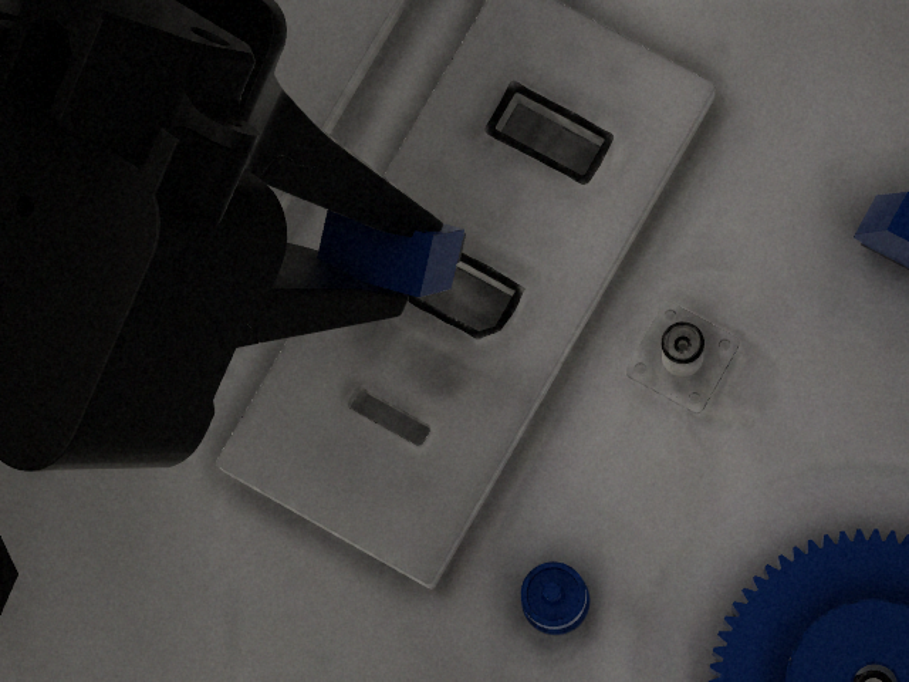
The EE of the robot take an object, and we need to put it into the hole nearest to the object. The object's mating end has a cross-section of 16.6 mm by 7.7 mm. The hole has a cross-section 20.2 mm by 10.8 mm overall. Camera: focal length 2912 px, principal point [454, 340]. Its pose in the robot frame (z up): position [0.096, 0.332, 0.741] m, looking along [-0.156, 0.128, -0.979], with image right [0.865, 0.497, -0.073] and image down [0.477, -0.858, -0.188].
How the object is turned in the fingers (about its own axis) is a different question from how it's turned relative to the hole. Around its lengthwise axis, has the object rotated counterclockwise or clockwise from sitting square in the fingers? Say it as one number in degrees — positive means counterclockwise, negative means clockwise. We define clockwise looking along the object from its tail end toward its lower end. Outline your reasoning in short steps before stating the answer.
Across its lower end, its midline runs from [417, 261] to [426, 222]
Square in the fingers, that would run from [413, 259] to [430, 223]
So it's rolled about 13° counterclockwise
Answer: +13
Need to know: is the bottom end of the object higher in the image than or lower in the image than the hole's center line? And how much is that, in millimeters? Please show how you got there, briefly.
Lower end at [421, 241], hole at [458, 289]
Gap along the axis ≈ 26.5 mm
Pushed straight in, it lands at [432, 271]
Its miss has a component of 19.0 px up in the image
Scale that way ≈ 4.9 px/mm
Offset = 19.0 / 4.9 = 3.9 mm
Answer: higher, 3.9 mm
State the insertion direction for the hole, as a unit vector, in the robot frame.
[0.00, 0.00, -1.00]
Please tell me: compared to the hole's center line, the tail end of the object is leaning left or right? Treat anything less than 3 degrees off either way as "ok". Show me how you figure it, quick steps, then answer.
Lower end at [421, 241]
20 mm back along its center line: [386, 249]
If it were straight, that would be at [412, 217]
The difference has a component of 27.2 px left
At about 5.4 px/mm, that's 27.2 / 5.4 = 5.0 mm
Its tail end leans asin(5.0 / 20) = 14° that way, so its lower end points right
Answer: left
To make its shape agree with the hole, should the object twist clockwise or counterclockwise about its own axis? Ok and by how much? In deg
clockwise, 13 degrees
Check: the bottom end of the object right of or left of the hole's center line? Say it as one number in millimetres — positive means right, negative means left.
-5.2
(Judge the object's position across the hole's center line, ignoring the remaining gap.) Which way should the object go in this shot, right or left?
It should go right.
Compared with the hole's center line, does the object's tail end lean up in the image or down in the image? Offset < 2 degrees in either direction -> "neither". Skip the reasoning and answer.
down
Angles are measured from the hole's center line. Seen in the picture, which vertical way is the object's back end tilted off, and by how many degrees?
Down, 16°
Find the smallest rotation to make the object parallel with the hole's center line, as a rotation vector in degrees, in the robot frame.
[-21, 5, 0]
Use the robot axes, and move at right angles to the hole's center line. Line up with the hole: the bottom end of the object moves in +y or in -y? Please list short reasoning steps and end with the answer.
Move right ≈ 5.2 mm, along [0.87, 0.50, 0.00]
Move down in the image ≈ 3.9 mm, along [0.50, -0.87, 0.00]
y: 5.2 × 0.5 + 3.9 × -0.87 = -0.8 mm
Answer: -y
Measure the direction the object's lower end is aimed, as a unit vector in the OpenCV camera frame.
[0.32, -0.10, 0.94]
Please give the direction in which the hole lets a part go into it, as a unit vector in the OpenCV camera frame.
[0.07, 0.19, 0.98]
